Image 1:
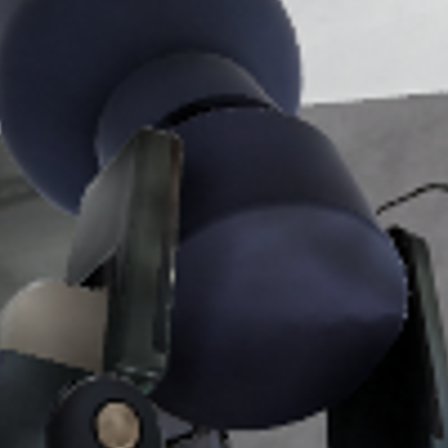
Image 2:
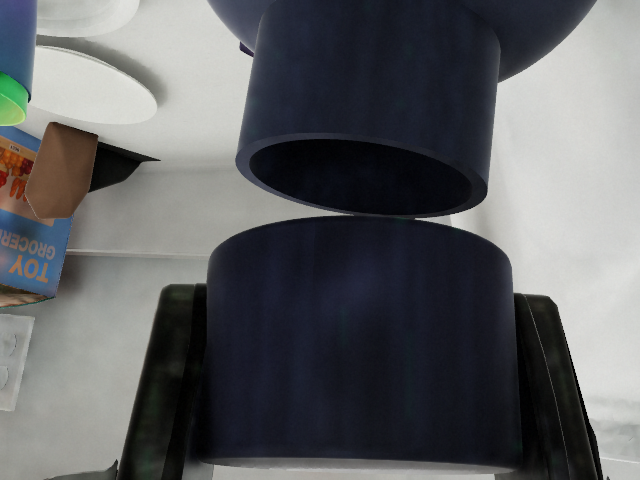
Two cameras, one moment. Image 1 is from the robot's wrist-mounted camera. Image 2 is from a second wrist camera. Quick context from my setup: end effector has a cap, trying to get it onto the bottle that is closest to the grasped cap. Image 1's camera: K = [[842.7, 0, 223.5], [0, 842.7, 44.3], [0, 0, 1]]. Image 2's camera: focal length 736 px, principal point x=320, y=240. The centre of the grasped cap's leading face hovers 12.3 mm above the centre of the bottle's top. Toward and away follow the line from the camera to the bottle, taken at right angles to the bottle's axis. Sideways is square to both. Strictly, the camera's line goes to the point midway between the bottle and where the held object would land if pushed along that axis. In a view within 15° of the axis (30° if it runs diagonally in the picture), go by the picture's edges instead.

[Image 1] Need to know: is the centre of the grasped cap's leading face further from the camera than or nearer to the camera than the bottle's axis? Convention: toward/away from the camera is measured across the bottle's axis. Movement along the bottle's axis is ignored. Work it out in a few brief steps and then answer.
Image 1: leading end at x=233, y=213, bottle at x=215, y=184
Image 2: leading end at x=358, y=266, bottle at x=359, y=182
Let g be the gap along the axis, d the offset away from image 1's camera, and s the offset to the right in image 1
s ≈ 0.0 mm
In image 1 it looks 5.8 mm out along the axis: 0.59 g + 0.81 d = 5.8
In image 2 it looks 12.0 mm out along the axis: 0.95 g - 0.17 d + 0.26 s = 12.0
Solving: g = 12.3 mm, d = -1.8 mm
Final answer: Nearer
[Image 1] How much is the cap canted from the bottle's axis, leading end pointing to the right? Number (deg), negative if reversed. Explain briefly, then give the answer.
Leading end at x=233, y=213
20 mm back along its center line: x=258, y=291
If it were straight, that would be at x=277, y=284
The difference has a component of 20.1 px to the left
At about 6.68 px/mm, that's 20.1 / 6.68 = 3.0 mm
Its back end leans asin(3.0 / 20) = 9° that way, so its leading end points to the right
Final answer: 9
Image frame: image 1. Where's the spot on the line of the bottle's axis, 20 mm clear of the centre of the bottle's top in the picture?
x=253, y=245
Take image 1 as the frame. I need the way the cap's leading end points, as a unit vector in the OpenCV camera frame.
[-0.18, -0.41, 0.90]
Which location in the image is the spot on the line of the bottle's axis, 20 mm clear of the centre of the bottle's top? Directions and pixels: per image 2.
x=341, y=317
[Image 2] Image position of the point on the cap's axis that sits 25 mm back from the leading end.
x=355, y=448
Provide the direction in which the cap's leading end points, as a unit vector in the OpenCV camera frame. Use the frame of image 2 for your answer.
[0.03, -0.94, 0.33]
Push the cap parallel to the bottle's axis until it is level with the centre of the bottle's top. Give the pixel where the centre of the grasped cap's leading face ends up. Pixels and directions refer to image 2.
x=369, y=185
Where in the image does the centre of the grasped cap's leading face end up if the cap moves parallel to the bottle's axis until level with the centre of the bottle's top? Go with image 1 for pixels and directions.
x=211, y=178
